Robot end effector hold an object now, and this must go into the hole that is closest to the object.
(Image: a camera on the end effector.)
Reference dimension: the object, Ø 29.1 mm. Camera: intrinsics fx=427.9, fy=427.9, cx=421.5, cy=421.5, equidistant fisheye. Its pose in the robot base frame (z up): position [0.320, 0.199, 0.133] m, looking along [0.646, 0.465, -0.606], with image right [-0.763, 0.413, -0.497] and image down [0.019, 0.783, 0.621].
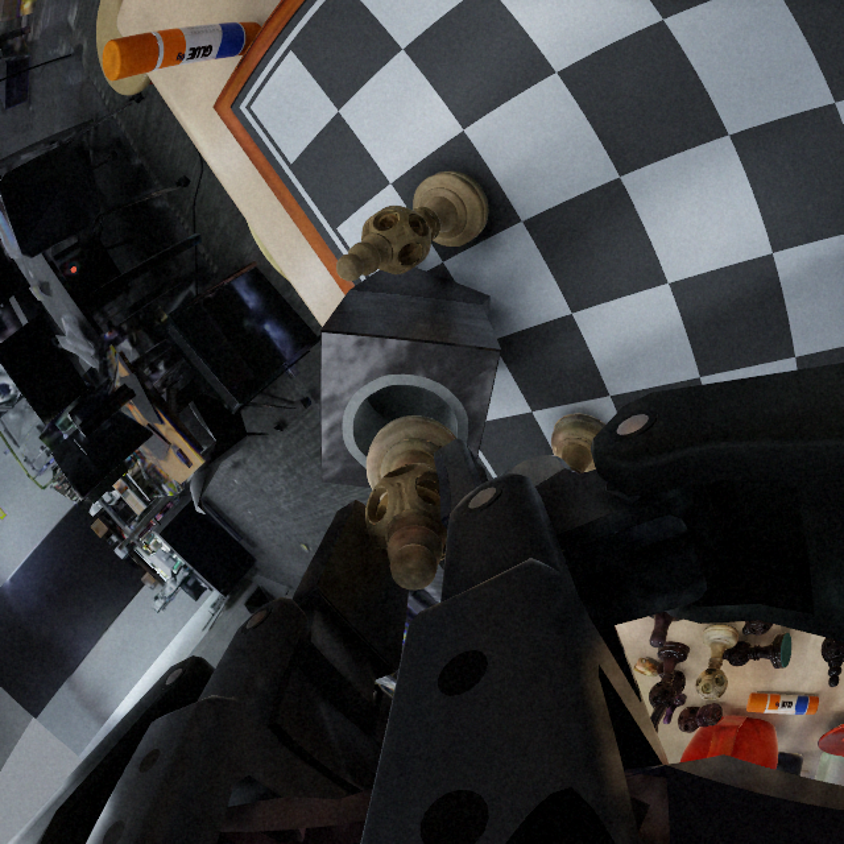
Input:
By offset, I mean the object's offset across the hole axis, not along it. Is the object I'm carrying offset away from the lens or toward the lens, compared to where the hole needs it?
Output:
It's offset away from the lens.
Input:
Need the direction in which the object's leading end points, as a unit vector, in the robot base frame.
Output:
[0.64, 0.30, -0.71]
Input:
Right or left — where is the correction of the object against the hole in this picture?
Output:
Left
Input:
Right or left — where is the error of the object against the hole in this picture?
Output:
Right
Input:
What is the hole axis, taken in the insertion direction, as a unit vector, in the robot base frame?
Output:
[0.53, 0.00, -0.85]
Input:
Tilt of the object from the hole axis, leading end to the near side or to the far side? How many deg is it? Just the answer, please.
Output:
Far side, 20°
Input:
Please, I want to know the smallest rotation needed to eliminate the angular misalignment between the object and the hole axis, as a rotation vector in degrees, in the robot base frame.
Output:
[-15, 9, -9]
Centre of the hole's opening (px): (404, 432)
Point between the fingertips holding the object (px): (424, 513)
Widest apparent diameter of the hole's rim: 105 px
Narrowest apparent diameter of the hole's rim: 88 px
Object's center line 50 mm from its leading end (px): (413, 531)
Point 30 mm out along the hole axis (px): (399, 494)
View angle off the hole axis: 33°
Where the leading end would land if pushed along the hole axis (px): (415, 448)
